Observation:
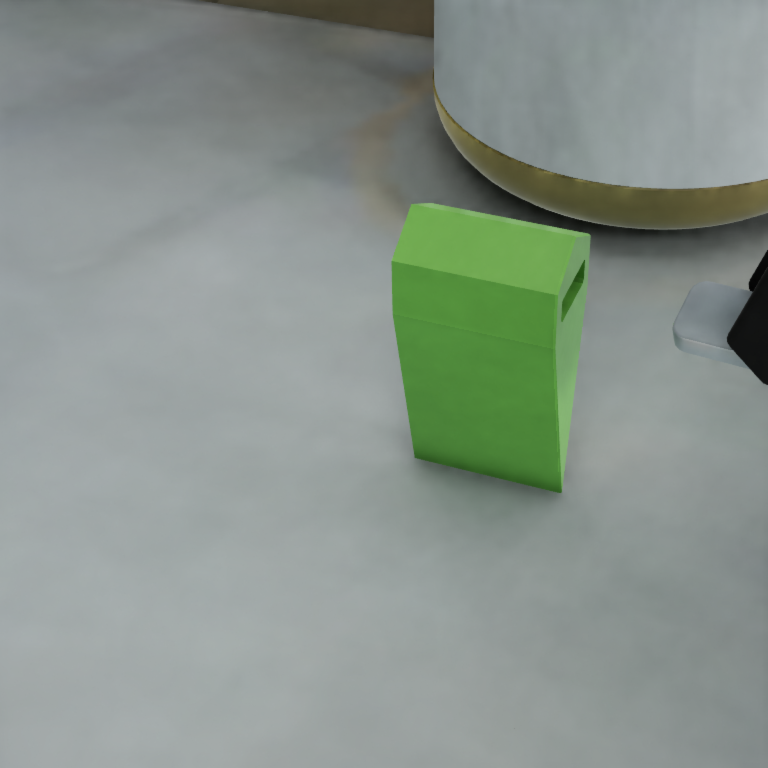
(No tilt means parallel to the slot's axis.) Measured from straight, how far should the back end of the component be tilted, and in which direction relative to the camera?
8°, away from the camera

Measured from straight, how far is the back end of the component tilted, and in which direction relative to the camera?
8°, toward the camera

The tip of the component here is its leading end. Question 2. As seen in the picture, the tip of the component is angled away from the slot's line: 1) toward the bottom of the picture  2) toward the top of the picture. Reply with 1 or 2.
2

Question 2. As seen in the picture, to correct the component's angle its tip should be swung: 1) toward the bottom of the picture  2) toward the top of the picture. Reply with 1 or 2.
1
